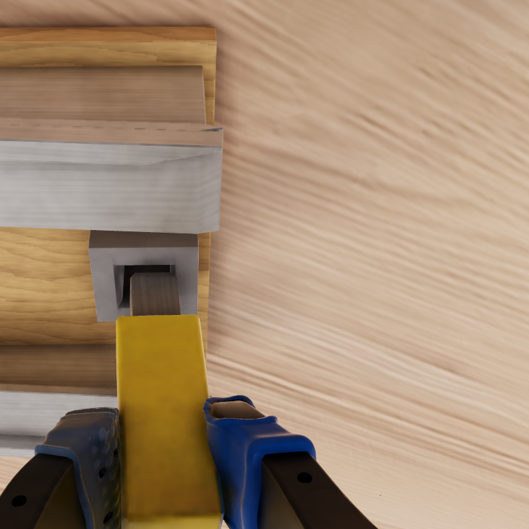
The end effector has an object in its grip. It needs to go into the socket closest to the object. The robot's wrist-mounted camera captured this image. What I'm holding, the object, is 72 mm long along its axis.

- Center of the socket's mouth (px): (145, 286)
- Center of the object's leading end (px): (152, 284)
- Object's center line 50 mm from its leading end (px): (164, 447)
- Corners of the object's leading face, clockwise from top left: (132, 270), (173, 270), (171, 298), (131, 299)
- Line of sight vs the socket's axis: 45°
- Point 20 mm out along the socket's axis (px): (143, 343)
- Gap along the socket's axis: 1 mm
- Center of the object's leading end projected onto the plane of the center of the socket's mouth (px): (152, 281)
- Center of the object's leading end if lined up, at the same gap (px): (145, 290)
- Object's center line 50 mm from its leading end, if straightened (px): (149, 445)
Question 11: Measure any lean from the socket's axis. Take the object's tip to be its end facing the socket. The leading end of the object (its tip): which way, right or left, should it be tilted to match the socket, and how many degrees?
Right, 4°
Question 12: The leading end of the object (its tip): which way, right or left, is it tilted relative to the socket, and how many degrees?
Left, 4°
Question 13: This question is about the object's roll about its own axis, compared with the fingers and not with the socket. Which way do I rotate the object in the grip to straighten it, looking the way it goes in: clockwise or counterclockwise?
counterclockwise
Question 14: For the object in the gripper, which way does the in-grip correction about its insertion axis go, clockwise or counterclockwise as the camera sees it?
counterclockwise
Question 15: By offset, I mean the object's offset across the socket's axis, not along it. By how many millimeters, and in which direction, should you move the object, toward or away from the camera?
2 mm away from the camera
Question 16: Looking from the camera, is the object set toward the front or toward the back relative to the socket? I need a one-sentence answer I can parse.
It is set toward the front.
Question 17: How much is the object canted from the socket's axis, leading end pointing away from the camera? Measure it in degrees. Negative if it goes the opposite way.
-1
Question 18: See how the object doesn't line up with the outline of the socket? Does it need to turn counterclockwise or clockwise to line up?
counterclockwise
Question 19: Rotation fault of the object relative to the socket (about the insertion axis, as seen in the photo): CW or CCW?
CW
